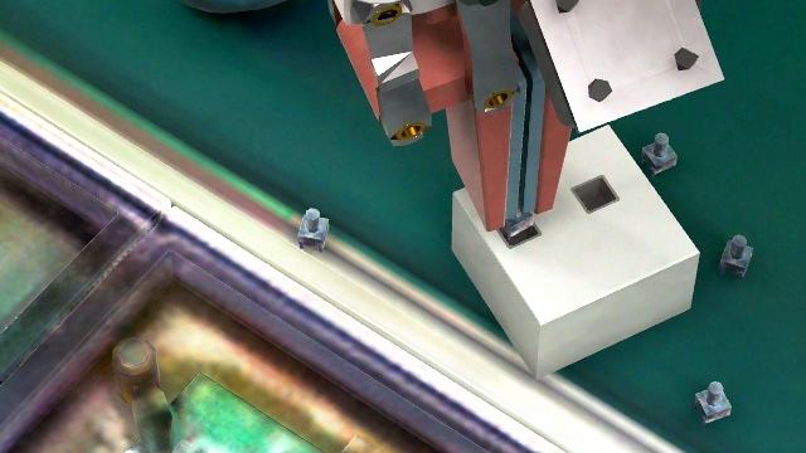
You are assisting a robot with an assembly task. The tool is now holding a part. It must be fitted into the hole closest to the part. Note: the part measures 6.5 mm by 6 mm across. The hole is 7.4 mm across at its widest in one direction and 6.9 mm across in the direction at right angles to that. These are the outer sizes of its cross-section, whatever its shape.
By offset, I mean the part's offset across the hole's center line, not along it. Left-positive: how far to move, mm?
-0.6 mm

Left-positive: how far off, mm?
0.6 mm

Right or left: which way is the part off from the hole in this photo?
It's off to the left.

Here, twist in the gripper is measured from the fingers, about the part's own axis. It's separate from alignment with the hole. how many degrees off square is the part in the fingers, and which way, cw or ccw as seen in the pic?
11° ccw

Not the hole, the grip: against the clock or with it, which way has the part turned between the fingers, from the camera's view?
against

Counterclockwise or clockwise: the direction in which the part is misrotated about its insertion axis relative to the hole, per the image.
counterclockwise

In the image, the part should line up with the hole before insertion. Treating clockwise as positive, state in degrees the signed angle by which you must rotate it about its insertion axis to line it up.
+5°

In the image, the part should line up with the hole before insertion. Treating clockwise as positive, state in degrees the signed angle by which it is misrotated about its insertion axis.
-5°

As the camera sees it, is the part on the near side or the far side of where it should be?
the near side
